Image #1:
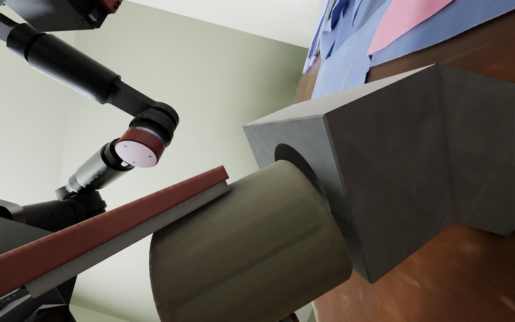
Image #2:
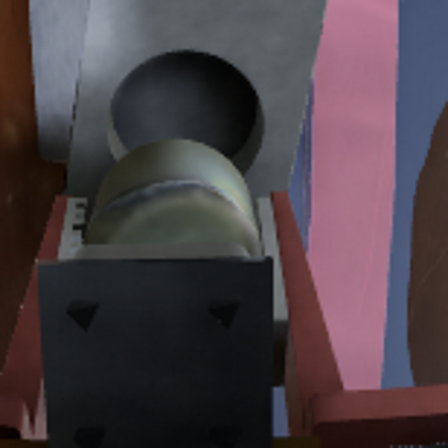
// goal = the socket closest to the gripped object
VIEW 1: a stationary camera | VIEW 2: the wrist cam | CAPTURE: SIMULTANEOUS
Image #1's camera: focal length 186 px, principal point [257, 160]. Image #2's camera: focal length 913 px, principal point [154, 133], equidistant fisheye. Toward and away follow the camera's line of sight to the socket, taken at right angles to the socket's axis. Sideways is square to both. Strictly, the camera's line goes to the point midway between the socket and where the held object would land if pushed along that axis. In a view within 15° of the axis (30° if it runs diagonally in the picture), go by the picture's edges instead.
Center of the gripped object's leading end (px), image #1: [310, 212]
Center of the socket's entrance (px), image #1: [298, 185]
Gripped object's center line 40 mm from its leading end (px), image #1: [191, 275]
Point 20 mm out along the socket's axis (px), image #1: [256, 207]
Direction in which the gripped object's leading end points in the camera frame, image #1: [0.90, -0.43, 0.11]
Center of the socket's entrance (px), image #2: [185, 127]
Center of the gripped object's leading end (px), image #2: [173, 213]
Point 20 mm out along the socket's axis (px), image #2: [187, 155]
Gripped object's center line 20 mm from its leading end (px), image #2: [172, 239]
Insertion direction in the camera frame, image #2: [0.01, -0.32, 0.95]
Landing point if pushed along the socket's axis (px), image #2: [173, 201]
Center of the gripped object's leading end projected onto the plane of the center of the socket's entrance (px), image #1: [329, 201]
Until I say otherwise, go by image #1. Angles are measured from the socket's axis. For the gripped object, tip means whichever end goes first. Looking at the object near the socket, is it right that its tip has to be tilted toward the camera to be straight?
No
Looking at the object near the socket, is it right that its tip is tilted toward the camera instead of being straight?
Yes
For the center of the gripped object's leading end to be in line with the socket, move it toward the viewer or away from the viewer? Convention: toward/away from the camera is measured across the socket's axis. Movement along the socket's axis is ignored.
Away
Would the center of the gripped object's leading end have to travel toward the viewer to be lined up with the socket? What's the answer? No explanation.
No
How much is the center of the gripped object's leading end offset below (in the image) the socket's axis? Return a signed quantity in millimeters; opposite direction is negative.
10
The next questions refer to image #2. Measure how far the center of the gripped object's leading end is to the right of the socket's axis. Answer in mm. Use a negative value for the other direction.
-4
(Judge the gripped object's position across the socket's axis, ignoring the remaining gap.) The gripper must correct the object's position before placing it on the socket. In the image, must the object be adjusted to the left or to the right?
To the right
